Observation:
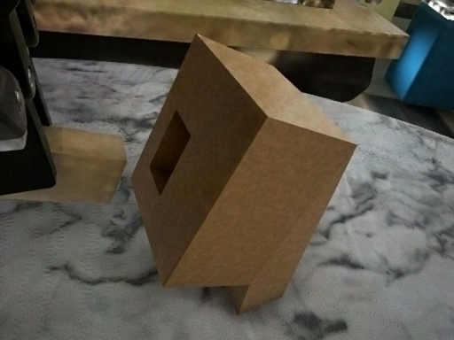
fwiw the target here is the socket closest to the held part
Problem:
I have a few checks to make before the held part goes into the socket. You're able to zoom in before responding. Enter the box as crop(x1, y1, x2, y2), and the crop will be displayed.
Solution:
crop(0, 70, 250, 320)
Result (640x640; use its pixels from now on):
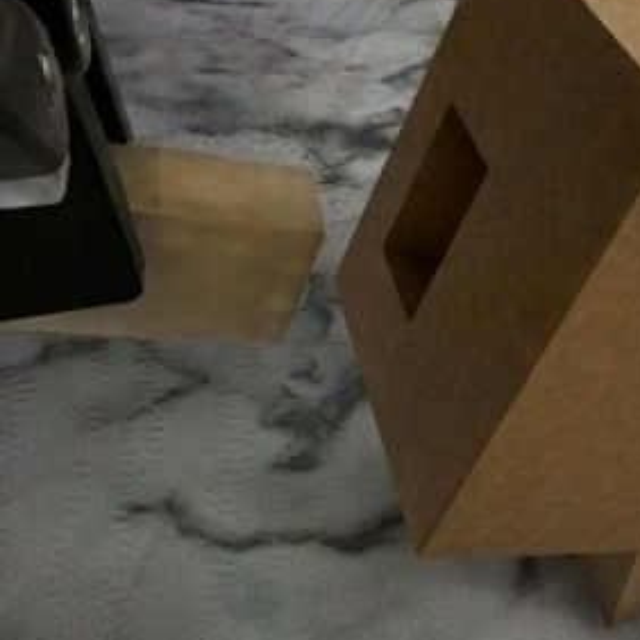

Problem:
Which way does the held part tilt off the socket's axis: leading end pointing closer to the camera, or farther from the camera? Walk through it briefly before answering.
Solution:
If it were straight, the held part would be seen about 72° from end-on
It's seen about 75° from end-on
Its back end leans 75 - 72 = 3° farther from the camera, so its leading end points closer to the camera
Answer: closer

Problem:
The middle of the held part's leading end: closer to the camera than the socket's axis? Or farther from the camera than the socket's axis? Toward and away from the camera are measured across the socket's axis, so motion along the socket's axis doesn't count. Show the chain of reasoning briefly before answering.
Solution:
Leading end at (298, 258), socket at (430, 212)
Gap along the axis ≈ 15.0 mm
Pushed straight in, it lands at (387, 272)
Its miss has a component of 31.9 px farther from the camera
Scale that way ≈ 2.63 px/mm
Offset = 31.9 / 2.63 = 12.1 mm
Answer: farther

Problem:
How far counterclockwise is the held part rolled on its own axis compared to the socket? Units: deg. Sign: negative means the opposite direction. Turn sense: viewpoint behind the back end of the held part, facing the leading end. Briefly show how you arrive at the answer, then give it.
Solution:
Across its leading end, its midline runs from (278, 312) to (320, 199)
Matched to the socket, that would run from (279, 319) to (319, 193)
So it's rolled about 7° clockwise
Answer: -7

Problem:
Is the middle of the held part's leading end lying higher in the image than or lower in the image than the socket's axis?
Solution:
lower

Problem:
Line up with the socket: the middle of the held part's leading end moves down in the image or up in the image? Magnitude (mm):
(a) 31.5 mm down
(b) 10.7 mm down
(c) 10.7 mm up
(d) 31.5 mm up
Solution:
c

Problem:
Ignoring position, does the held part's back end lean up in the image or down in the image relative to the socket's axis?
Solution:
down

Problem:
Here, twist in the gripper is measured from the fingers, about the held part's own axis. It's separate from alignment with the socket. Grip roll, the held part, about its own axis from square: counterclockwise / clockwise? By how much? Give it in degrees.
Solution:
2° counterclockwise
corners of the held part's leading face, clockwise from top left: (314, 167), (327, 233), (283, 347), (274, 280)
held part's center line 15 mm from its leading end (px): (197, 248)
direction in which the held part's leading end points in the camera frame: [0.85, 0.11, 0.52]
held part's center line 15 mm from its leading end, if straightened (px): (199, 243)
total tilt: 5°
